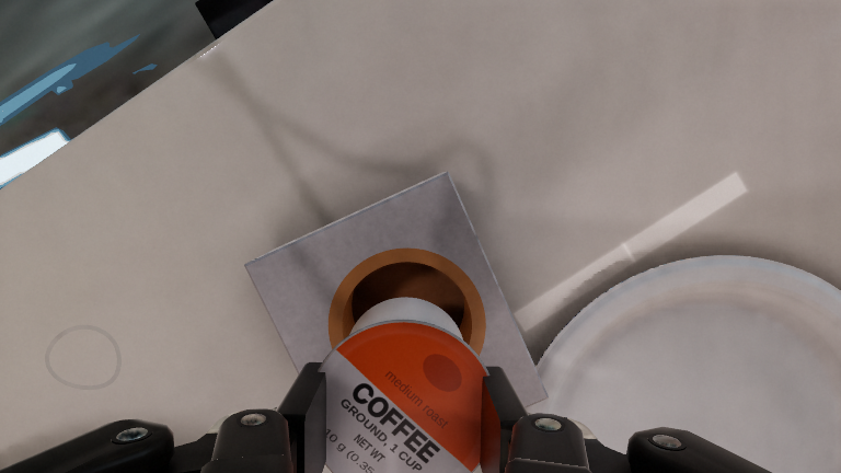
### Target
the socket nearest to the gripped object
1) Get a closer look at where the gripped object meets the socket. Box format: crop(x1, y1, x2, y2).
crop(250, 123, 600, 473)
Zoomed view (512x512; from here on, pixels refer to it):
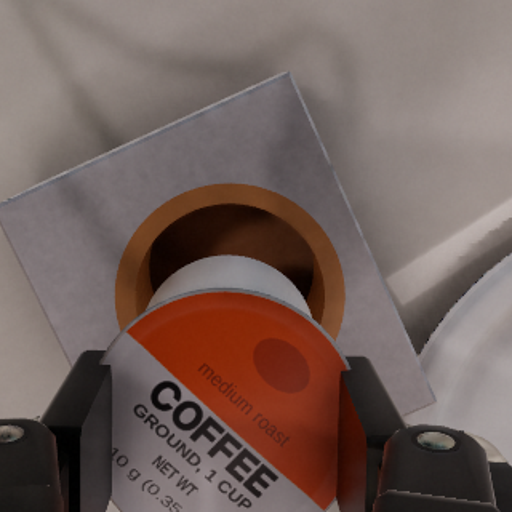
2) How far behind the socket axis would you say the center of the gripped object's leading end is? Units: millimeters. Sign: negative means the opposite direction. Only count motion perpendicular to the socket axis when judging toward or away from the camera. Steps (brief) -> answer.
Leading end at (227, 339), socket at (230, 297)
Gap along the axis ≈ 3.2 mm
Pushed straight in, it lands at (228, 334)
Its miss has a component of 37.4 px away from the viewer
Scale that way ≈ 4.35 px/mm
Offset = 37.4 / 4.35 = 8.6 mm
Answer: +8.6
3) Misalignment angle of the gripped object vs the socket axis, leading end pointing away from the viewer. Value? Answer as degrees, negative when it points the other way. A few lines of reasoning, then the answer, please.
If it were straight, the gripped object would be seen about 19° from end-on
It's seen about 18° from end-on
Its tail end leans 19 - 18 = 1° toward the viewer, so its leading end points away from the viewer
Answer: +1
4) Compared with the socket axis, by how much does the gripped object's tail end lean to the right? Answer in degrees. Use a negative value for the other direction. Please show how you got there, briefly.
Leading end at (227, 339)
30 mm back along its center line: (225, 390)
If it were straight, that would be at (225, 393)
The difference has a component of 0.3 px to the right
At about 5.47 px/mm, that's 0.3 / 5.47 = 0.1 mm
Its tail end leans asin(0.1 / 30) = 0° that way
Answer: 0
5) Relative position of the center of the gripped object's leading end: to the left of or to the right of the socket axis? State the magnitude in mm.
0.0 mm
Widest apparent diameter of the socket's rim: 190 px
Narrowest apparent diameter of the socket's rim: 184 px
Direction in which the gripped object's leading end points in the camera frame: [-0.01, -0.09, 1.00]
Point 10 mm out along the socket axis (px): (229, 310)
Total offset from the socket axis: 8.6 mm
